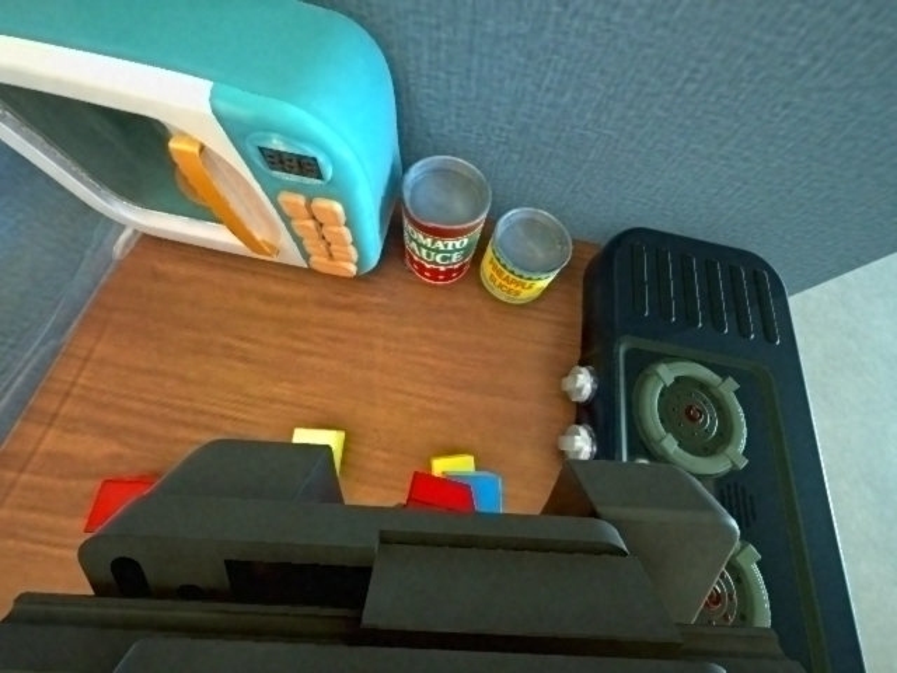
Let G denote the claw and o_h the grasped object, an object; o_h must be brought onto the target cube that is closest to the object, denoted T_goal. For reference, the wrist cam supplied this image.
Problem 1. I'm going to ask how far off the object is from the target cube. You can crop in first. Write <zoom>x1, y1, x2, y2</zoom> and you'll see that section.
<zoom>290, 380, 520, 610</zoom>
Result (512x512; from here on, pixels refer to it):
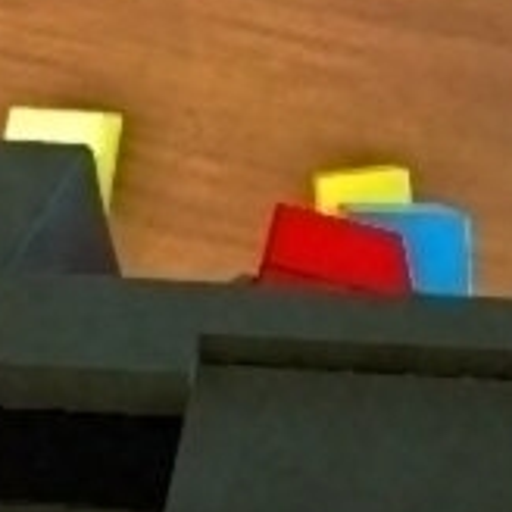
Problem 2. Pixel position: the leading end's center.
(323, 284)
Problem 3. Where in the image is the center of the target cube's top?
(409, 281)
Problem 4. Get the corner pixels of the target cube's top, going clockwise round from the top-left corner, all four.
(347, 211), (470, 214), (472, 354), (343, 354)
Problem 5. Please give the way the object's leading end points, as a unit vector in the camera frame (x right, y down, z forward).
[-0.03, 0.05, 1.00]
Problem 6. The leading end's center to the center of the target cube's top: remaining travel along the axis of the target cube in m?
Hard to tell from nearly end-on: about 0.0020 to 0.0210 m. A look from the side would help.
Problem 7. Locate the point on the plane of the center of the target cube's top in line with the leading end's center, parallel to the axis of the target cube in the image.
(322, 279)
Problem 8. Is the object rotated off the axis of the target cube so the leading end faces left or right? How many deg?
4.6 deg right
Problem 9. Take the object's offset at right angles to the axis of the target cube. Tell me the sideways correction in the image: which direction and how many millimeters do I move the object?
Right, 19.9 mm
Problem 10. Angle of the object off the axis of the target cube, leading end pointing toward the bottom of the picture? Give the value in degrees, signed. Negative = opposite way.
-15.3
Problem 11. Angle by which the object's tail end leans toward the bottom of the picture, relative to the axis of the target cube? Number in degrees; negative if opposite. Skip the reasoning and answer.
15.3
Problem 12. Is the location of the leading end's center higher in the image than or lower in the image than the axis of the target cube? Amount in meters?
0.0008 m higher
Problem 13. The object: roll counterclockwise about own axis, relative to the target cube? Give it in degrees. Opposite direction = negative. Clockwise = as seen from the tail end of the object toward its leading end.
-11.8
